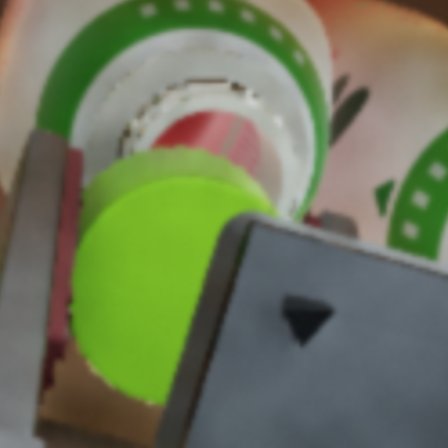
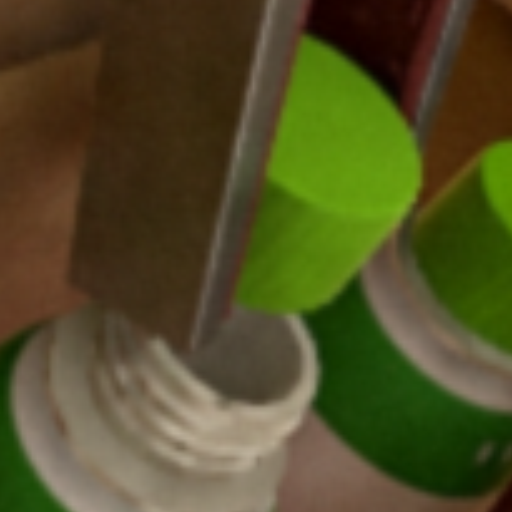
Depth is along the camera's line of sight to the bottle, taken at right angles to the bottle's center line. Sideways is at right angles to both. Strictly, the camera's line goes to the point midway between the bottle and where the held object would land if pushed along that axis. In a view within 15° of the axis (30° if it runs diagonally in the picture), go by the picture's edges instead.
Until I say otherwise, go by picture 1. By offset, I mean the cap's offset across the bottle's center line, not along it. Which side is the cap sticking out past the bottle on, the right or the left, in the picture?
left
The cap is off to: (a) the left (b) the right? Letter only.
a
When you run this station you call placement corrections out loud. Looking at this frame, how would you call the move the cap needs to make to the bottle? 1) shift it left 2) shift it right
2
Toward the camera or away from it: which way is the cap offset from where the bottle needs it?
Away
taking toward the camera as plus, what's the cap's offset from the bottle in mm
-4.4 mm
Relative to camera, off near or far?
Far
